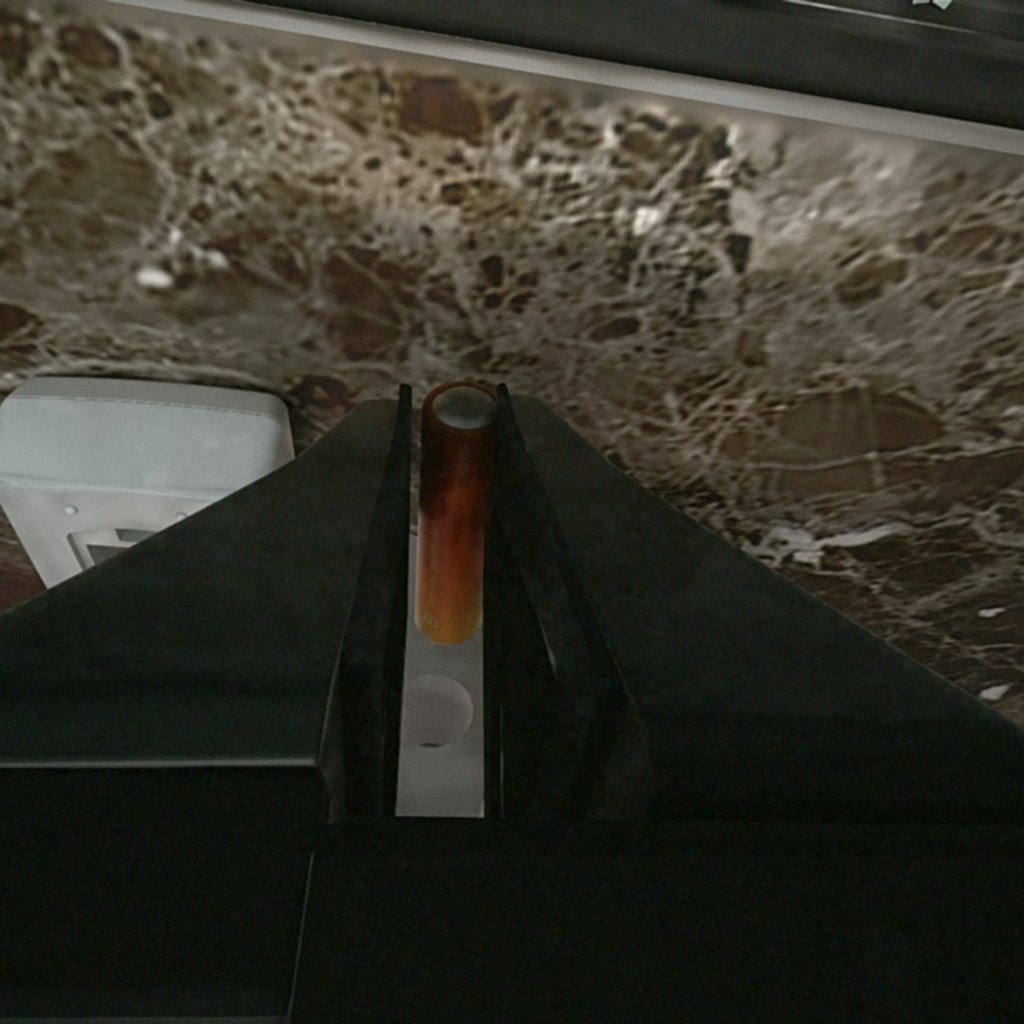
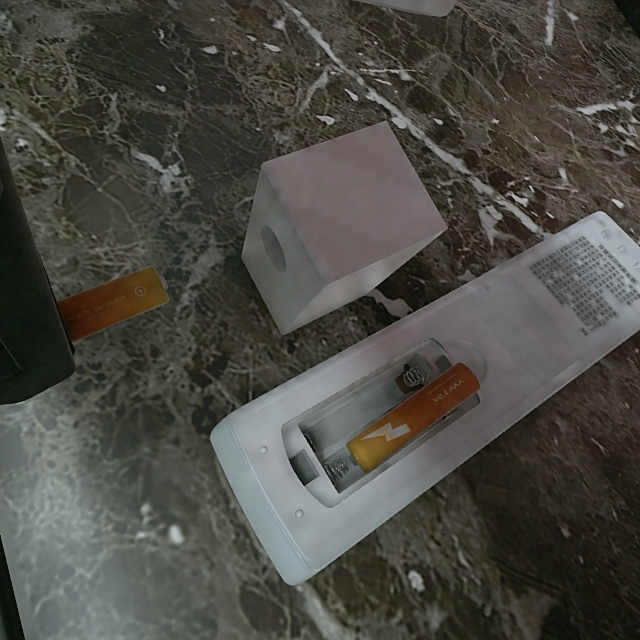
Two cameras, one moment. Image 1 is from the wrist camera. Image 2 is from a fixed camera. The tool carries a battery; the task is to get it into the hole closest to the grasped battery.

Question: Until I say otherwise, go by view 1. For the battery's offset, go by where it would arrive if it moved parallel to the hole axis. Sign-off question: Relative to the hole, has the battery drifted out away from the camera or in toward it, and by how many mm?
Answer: In toward the camera, 2.4 mm

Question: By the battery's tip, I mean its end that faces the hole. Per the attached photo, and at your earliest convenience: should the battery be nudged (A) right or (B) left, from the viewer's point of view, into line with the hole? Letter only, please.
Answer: B

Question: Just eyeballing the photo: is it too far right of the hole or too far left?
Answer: It's too far right.

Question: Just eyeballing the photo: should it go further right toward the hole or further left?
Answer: It should go further left.
